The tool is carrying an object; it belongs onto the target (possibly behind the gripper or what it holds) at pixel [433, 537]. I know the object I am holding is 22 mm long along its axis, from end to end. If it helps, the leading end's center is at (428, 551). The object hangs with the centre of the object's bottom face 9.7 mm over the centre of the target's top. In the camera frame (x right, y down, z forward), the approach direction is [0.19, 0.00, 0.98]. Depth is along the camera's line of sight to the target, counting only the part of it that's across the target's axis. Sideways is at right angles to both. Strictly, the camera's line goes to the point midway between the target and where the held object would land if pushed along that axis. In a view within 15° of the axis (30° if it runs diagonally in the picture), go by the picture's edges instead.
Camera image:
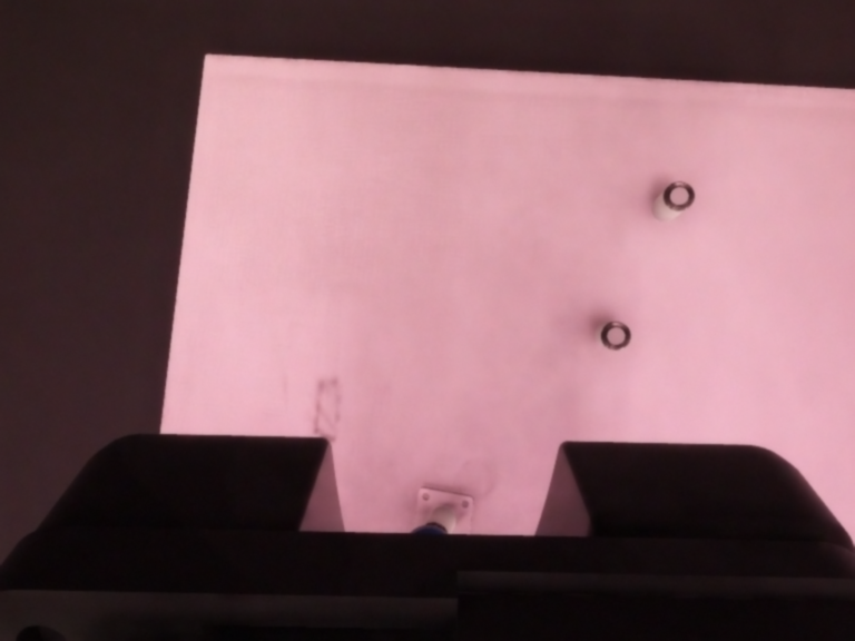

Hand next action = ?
Tilt the object's back end 8° left and 8° away from the camera, pivoting on its leading end. Then guide it straight on.
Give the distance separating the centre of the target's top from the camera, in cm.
18.2 cm
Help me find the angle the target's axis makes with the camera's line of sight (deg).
23
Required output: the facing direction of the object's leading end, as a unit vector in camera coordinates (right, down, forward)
[0.00, 0.06, 1.00]
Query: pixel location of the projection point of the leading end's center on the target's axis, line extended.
(427, 550)
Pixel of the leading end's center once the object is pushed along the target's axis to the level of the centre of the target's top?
(434, 538)
